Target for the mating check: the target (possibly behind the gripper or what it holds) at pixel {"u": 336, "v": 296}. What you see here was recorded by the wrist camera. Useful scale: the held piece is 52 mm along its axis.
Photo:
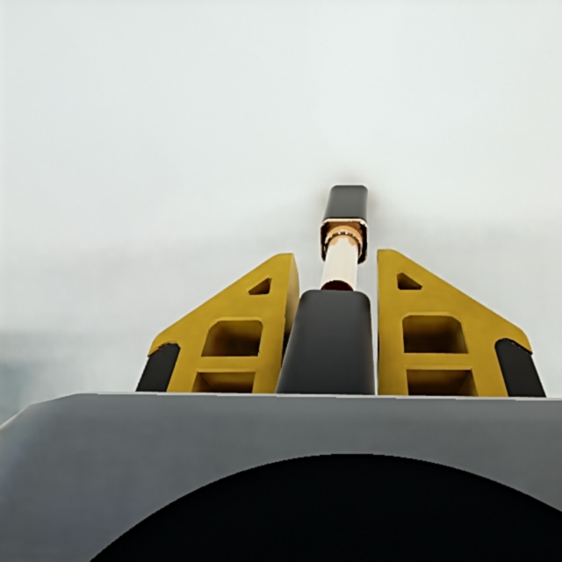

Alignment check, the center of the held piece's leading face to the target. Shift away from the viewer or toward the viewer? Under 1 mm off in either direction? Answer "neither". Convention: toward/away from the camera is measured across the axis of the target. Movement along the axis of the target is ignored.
Away

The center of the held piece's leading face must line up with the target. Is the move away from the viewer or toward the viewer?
Away

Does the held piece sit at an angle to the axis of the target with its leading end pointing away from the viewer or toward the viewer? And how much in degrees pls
4 degrees away

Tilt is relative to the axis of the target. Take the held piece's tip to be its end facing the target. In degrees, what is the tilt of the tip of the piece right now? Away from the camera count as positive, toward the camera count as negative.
+4°
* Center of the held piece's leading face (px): [334, 322]
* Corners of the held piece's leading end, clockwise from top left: [299, 288], [371, 291], [367, 355], [299, 352]
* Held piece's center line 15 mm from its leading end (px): [330, 356]
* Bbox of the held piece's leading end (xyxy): [299, 288, 371, 355]
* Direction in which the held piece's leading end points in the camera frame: [0.13, -0.35, 0.93]
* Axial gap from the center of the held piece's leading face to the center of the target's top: 21.9 mm
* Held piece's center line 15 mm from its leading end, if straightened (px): [329, 361]
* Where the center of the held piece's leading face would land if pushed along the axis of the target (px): [339, 280]
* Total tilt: 4 degrees
